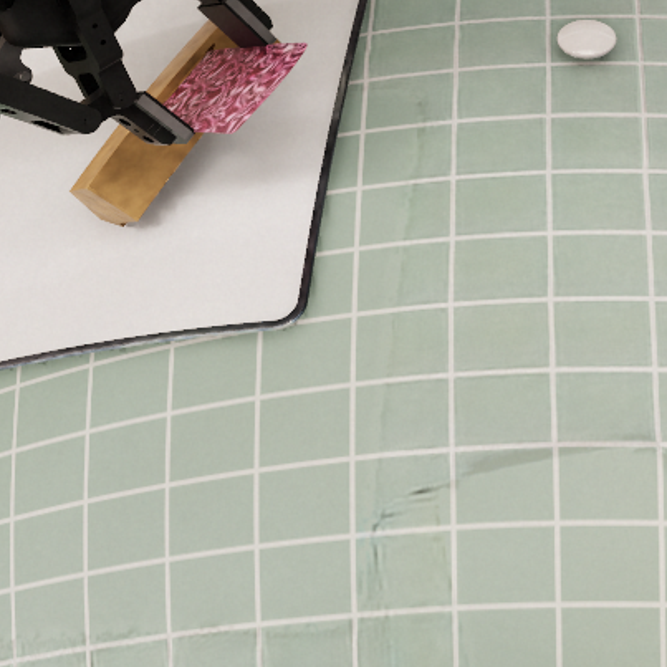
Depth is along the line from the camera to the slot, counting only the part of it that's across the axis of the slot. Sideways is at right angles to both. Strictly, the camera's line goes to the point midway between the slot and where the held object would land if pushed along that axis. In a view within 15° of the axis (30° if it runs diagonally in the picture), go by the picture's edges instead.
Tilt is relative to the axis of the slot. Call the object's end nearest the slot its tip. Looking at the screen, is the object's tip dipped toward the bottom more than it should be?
No

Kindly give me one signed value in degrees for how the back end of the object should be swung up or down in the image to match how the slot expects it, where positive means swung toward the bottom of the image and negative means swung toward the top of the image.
-7°

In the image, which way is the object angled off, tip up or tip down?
Tip up

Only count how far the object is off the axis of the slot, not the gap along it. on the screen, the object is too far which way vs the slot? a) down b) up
a

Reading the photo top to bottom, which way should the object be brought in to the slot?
Toward the top

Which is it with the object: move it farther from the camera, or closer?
Move it farther from the camera, 6.5 mm.
